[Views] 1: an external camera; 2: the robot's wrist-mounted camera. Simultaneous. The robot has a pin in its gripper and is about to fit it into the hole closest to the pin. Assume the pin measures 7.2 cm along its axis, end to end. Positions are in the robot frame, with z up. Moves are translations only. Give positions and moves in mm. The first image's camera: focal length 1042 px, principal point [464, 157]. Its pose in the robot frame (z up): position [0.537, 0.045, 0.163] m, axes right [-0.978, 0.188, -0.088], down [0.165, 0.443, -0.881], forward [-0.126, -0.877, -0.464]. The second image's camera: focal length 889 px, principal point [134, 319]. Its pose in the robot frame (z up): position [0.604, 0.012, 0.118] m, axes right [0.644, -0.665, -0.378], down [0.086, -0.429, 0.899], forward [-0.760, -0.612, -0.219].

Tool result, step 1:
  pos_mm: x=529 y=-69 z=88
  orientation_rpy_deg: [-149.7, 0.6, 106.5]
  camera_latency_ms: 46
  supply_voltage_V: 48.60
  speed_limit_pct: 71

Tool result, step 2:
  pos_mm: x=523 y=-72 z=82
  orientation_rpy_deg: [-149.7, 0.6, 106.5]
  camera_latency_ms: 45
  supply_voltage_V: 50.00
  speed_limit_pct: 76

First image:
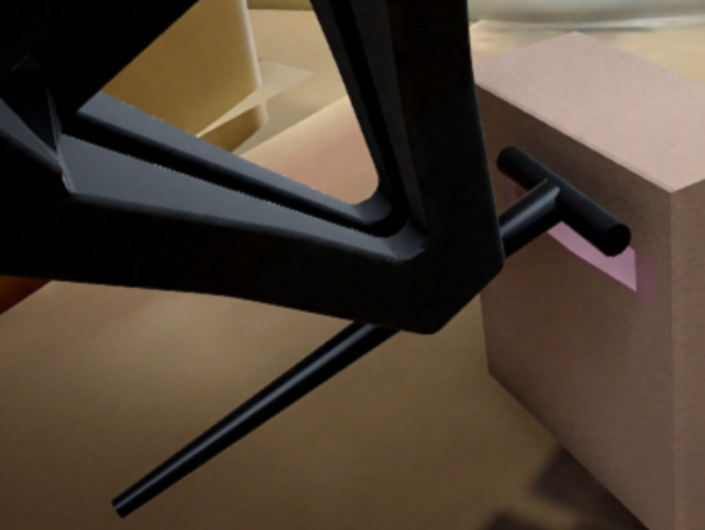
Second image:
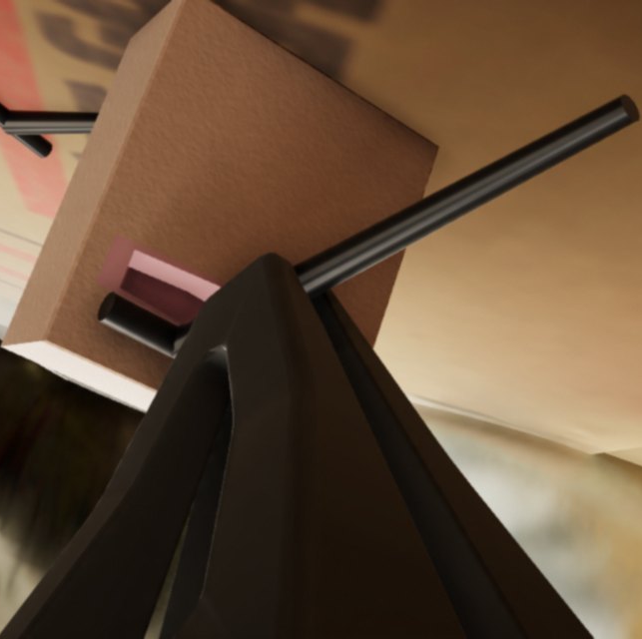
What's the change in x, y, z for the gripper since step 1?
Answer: x=-6 y=-3 z=-6
